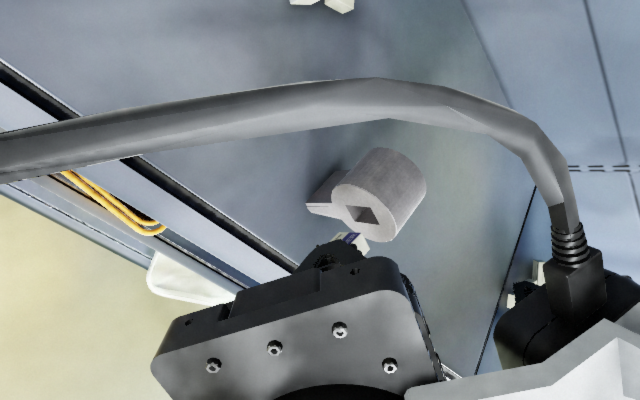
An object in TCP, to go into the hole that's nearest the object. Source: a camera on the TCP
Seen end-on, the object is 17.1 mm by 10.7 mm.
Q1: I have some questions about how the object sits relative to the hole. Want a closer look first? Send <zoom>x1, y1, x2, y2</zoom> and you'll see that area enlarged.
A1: <zoom>300, 170, 410, 280</zoom>
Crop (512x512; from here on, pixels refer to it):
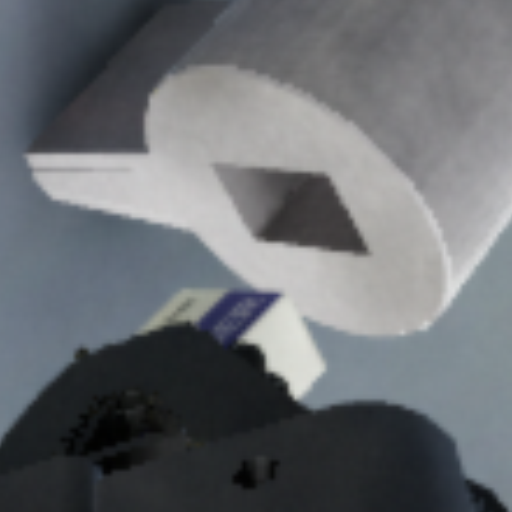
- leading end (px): (253, 326)
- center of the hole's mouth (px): (289, 208)
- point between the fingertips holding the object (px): (156, 391)
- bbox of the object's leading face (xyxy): [182, 286, 328, 368]
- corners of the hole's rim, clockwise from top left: (209, 162), (328, 174), (372, 256), (253, 240)
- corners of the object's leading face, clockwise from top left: (182, 286), (288, 288), (328, 368), (221, 361)
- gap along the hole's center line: 0.020 m
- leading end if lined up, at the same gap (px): (196, 321)
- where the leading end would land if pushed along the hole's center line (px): (346, 209)
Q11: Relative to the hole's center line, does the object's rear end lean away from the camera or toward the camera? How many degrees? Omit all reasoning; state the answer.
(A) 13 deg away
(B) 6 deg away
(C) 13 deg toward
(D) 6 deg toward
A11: D
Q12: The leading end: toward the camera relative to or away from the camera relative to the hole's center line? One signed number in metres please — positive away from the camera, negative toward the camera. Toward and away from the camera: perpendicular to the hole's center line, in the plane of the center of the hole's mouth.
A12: -0.008
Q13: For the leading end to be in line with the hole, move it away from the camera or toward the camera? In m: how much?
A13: away, 0.008 m
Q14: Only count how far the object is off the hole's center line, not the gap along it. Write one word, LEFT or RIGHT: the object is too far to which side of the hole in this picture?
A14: RIGHT
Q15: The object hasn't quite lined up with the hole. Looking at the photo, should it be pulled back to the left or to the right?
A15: It should be pulled back to the left.
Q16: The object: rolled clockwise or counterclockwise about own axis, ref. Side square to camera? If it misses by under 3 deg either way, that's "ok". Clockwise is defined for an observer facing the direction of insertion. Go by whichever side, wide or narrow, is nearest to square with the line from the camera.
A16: clockwise
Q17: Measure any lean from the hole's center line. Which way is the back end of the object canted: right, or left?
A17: It's canted left.
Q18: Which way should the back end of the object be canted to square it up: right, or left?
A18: It should be canted right.
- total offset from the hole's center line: 0.010 m
